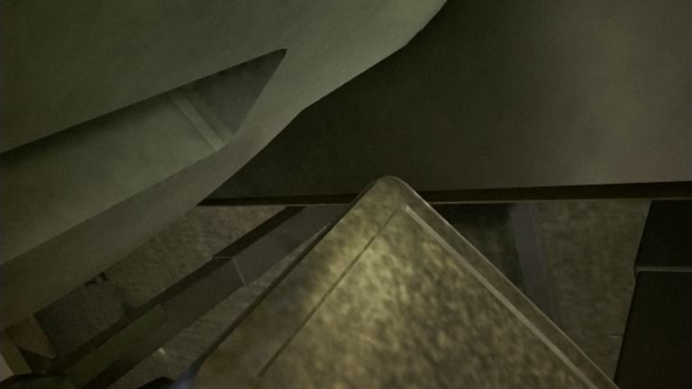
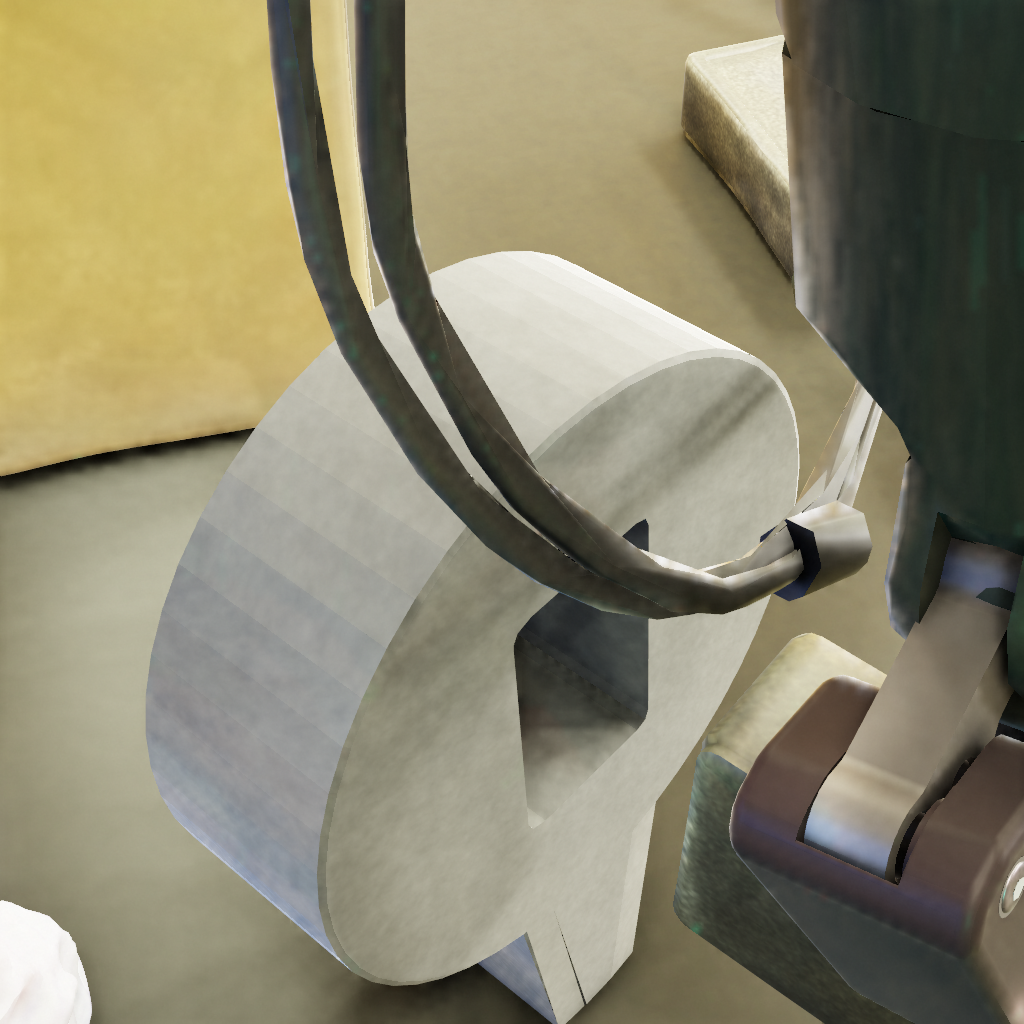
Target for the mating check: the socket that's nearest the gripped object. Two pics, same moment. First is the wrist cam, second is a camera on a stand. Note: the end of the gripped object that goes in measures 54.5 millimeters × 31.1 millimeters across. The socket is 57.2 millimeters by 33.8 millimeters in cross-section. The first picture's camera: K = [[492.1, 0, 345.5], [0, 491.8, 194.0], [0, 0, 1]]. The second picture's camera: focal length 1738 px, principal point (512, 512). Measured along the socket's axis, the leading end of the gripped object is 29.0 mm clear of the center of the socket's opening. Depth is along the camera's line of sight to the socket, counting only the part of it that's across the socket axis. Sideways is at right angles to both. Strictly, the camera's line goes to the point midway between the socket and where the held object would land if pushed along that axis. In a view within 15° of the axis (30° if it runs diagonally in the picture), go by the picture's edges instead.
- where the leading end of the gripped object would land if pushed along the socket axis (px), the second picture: (593, 685)
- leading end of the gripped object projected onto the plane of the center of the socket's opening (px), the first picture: (152, 144)
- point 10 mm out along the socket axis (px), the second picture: (631, 710)
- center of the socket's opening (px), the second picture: (586, 680)
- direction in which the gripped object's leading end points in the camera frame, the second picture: [-0.78, -0.45, 0.43]
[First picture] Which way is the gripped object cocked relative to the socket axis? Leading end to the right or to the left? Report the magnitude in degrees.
left, 4 deg
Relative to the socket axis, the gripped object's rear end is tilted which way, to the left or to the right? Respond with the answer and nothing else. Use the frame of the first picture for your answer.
right
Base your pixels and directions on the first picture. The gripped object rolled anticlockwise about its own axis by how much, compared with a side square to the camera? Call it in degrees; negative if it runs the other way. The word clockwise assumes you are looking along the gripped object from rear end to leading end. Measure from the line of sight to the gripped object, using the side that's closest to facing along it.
-33
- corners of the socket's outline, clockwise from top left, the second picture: (512, 632), (648, 512), (648, 720), (529, 835)
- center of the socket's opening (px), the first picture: (134, 157)
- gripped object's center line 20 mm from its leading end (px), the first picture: (356, 372)
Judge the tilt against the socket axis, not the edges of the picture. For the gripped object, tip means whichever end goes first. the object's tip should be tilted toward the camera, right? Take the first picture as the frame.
yes
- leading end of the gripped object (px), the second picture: (726, 773)
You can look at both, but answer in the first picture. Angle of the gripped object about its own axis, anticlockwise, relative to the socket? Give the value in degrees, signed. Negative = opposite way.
-2
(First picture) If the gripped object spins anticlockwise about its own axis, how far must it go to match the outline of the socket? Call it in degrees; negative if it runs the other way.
2
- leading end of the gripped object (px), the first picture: (268, 282)
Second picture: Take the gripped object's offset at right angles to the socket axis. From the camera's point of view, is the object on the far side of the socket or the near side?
The far side
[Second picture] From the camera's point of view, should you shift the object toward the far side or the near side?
The near side
